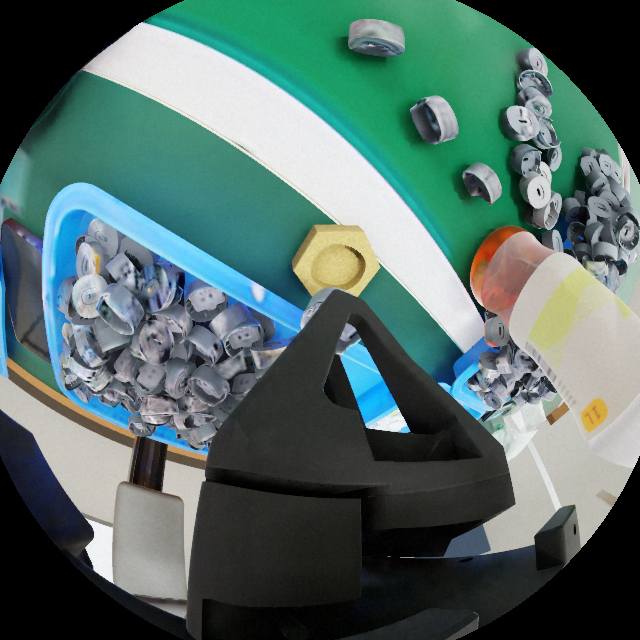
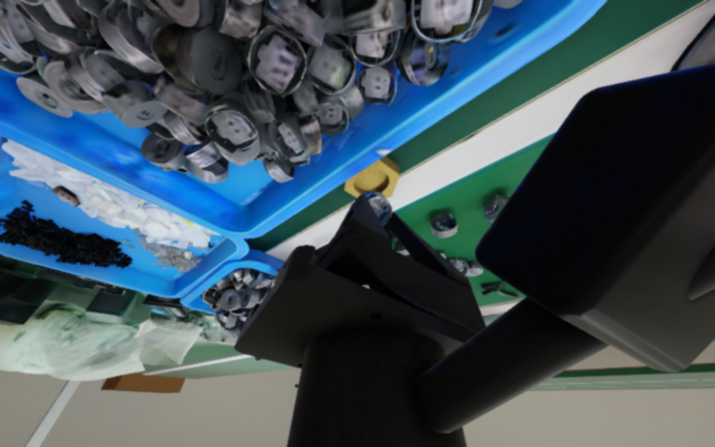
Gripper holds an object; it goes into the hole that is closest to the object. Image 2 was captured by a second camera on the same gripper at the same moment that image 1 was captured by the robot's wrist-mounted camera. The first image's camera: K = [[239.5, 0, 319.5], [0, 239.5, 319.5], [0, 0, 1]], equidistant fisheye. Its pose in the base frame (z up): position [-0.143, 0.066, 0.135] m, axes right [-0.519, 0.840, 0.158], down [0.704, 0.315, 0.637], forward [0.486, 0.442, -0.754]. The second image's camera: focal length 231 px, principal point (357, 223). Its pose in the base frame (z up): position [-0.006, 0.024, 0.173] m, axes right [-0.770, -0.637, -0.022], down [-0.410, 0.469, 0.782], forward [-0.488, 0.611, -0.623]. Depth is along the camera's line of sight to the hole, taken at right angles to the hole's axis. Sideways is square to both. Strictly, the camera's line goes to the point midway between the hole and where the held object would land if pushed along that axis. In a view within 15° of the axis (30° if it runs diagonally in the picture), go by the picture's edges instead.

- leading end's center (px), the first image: (337, 313)
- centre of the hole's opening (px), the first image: (338, 268)
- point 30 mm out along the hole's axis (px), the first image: (352, 297)
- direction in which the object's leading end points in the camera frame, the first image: [0.24, -0.54, 0.81]
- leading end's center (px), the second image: (370, 207)
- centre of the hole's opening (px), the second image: (371, 183)
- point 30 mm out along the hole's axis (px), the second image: (371, 207)
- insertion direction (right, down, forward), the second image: [0.02, -0.78, 0.62]
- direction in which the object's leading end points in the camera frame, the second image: [-0.14, -0.49, 0.86]
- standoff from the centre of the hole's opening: 38.3 mm
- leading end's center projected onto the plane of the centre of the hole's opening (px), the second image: (370, 175)
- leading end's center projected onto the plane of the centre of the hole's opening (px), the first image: (323, 273)

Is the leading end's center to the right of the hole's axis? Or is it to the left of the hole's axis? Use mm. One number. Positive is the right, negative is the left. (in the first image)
-9.3

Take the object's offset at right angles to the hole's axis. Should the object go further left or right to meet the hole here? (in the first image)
right

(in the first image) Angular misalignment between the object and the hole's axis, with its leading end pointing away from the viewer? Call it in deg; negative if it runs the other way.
14

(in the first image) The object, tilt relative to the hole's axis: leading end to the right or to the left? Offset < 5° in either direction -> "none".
right

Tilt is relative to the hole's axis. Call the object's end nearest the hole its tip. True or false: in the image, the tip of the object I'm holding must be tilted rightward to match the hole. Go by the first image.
False

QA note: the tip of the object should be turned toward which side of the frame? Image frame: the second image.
Right

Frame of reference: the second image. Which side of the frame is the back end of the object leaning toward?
Right

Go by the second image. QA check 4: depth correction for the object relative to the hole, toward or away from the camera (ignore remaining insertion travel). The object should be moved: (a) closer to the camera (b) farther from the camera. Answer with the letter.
b

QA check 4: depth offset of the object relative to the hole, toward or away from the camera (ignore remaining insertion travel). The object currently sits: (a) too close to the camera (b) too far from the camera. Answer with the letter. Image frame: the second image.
a

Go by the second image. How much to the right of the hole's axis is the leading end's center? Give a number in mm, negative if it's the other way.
-0.7
